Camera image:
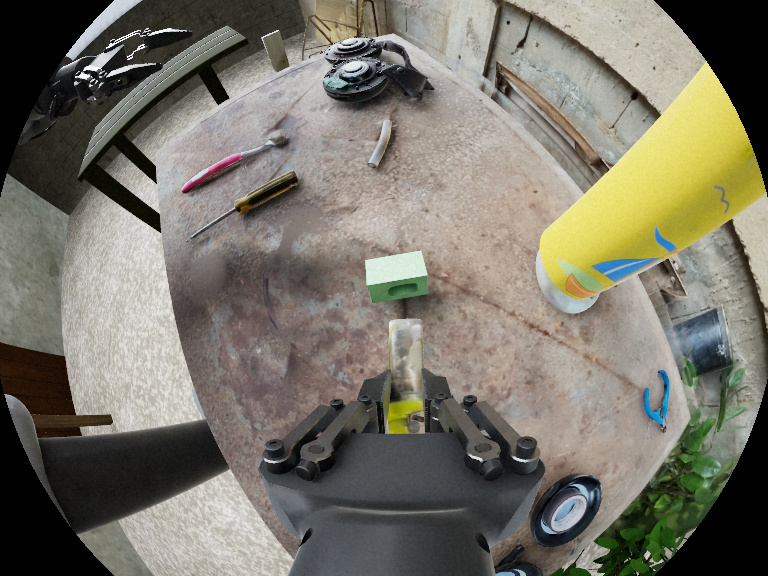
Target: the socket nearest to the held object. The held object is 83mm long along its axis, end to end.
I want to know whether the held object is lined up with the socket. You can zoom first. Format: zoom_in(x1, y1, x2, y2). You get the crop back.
zoom_in(280, 240, 490, 450)
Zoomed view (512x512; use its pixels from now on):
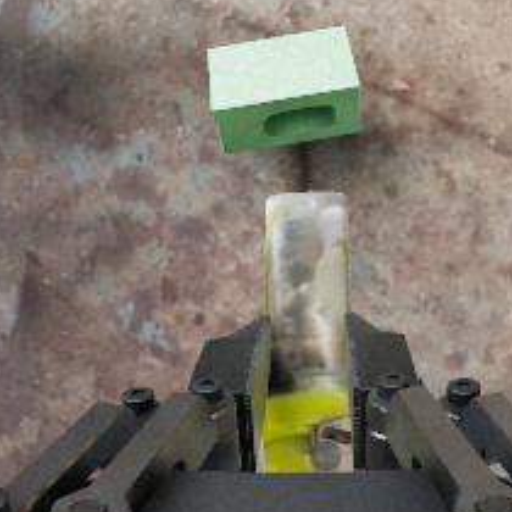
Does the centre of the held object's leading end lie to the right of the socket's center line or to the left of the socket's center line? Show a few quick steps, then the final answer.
Leading end at [305, 199], socket at [300, 121]
Gap along the axis ≈ 30.5 mm
Pushed straight in, it lands at [293, 123]
Its miss has a component of 7.6 px to the left
Scale that way ≈ 3.0 px/mm
Offset = 7.6 / 3.0 = 2.5 mm
Answer: left
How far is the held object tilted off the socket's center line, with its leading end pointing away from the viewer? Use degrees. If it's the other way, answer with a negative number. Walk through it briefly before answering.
If it were straight, the held object would be seen about 57° from end-on
It's seen about 61° from end-on
Its tail end leans 61 - 57 = 4° away from the viewer, so its leading end points toward the viewer
Answer: -4
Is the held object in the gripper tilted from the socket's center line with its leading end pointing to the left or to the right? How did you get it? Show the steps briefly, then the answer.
Leading end at [305, 199]
50 mm back along its center line: [309, 358]
If it were straight, that would be at [328, 353]
The difference has a component of 19.3 px to the left
At about 3.72 px/mm, that's 19.3 / 3.72 = 5.2 mm
Its tail end leans asin(5.2 / 50) = 6° that way, so its leading end points to the right
Answer: right
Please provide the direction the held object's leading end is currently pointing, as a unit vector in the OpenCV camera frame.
[0.01, -0.81, 0.59]
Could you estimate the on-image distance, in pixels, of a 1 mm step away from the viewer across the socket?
1.9
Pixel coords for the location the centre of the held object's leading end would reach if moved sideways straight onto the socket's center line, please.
[313, 197]
